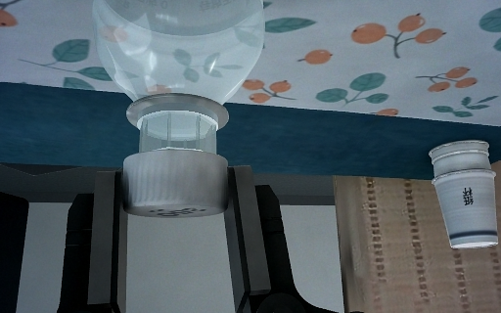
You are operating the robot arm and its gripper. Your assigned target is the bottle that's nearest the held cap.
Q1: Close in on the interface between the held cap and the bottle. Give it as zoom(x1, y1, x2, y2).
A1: zoom(100, 70, 290, 260)
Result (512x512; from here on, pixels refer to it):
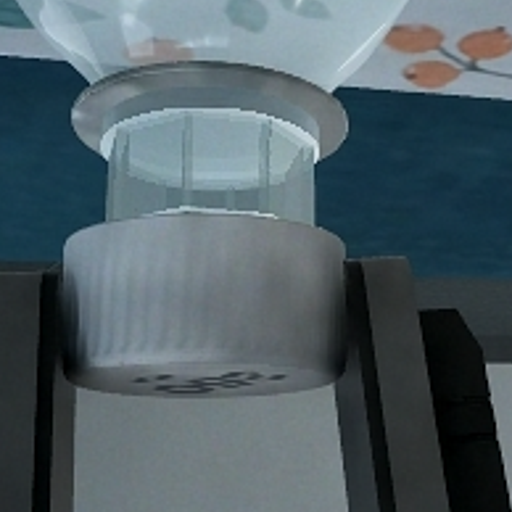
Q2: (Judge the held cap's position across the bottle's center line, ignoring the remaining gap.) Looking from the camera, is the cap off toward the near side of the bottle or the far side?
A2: Near side
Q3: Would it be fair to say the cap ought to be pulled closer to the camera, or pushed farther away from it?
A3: pushed
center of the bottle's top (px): (208, 242)
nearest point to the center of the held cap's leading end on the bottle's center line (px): (208, 275)
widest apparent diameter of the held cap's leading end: 280 px
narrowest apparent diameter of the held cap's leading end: 65 px
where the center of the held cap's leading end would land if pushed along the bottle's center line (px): (207, 212)
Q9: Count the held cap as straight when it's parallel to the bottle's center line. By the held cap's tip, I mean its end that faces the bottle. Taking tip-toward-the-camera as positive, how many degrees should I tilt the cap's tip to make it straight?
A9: -4.9 degrees
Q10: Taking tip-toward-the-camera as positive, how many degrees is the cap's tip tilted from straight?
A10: 4.9 degrees
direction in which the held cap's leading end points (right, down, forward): [-0.03, -0.97, 0.24]
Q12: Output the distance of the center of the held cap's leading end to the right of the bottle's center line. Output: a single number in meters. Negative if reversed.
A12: 0.000
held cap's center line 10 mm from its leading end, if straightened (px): (204, 338)
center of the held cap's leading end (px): (206, 247)
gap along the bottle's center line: 0.004 m
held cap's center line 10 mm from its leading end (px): (206, 339)
